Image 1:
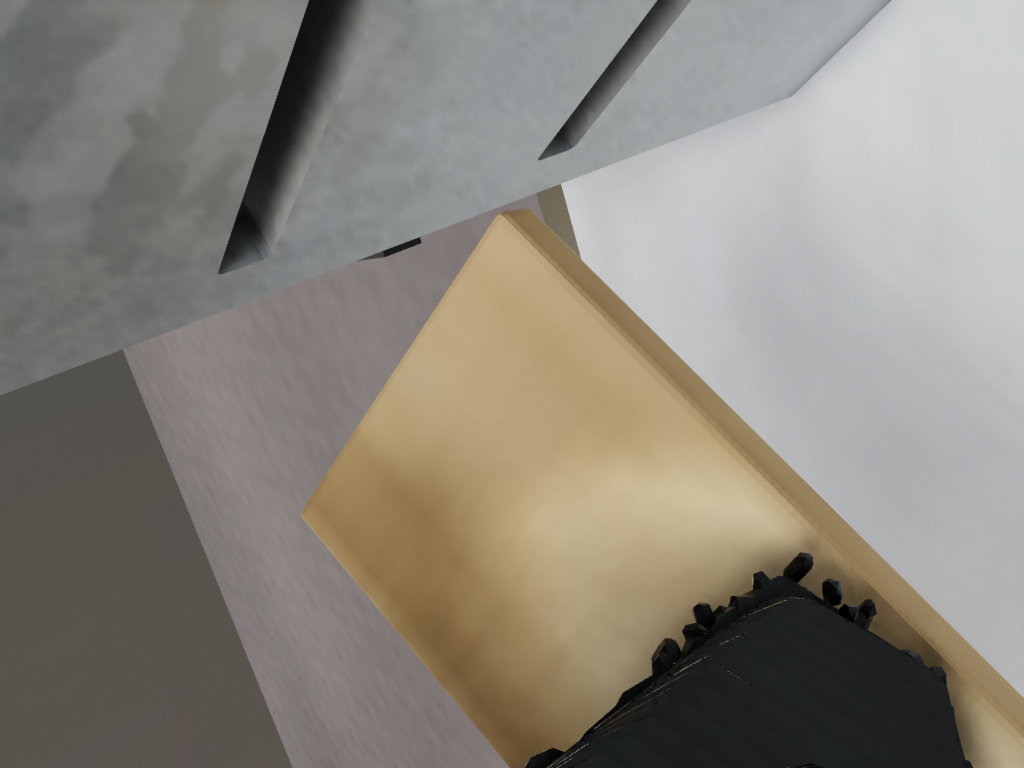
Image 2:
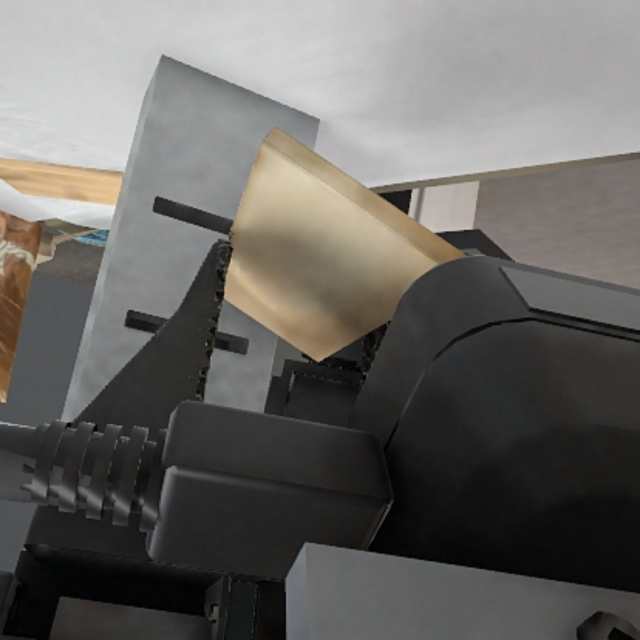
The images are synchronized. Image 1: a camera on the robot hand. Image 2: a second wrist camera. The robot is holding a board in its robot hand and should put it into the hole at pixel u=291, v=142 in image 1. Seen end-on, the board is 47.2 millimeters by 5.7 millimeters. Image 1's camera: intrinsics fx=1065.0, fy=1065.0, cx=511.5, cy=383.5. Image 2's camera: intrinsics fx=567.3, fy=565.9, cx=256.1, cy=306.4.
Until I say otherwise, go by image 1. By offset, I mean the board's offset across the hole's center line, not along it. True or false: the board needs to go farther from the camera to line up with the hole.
False

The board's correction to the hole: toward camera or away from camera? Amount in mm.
Toward camera, 25 mm.

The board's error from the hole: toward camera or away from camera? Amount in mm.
Away from camera, 25 mm.

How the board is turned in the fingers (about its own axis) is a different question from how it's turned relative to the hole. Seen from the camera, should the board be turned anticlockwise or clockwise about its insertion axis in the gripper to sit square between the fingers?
Anticlockwise

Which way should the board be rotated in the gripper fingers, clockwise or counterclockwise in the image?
Counterclockwise

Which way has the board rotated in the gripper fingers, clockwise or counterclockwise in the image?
Clockwise

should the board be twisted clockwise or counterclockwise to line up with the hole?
counterclockwise

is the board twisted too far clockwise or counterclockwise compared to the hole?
clockwise

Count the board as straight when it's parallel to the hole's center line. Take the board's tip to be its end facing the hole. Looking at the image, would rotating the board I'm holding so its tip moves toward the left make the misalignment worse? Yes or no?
Yes

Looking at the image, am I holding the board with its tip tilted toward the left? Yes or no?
Yes

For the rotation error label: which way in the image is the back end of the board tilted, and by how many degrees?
Right, 12°

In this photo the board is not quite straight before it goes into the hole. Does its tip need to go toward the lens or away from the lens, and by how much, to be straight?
Toward the lens, 9°
